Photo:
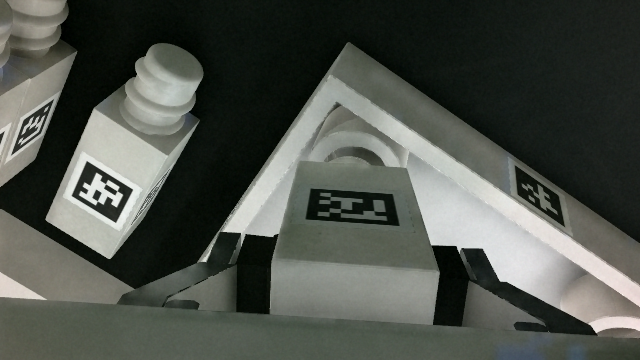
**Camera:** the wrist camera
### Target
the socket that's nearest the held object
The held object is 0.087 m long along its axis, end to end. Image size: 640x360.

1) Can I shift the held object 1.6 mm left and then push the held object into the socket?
No. That move goes the wrong way. Swing the held object's back end 6.1° left and 15.3° farther from the camera, pivoting on its leading end. Shift the held object 1.6 mm right. Then guide it straight in.
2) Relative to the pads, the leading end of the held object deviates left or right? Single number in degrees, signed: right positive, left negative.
1.1
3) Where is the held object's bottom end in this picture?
[348, 185]
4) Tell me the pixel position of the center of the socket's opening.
[355, 178]
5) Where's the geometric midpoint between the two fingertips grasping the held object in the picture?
[347, 270]
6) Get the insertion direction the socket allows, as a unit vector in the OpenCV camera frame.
[0.21, -0.51, 0.83]
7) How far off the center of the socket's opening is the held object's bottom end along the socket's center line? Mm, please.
4.8 mm
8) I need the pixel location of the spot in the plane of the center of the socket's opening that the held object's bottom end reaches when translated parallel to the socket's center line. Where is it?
[351, 177]
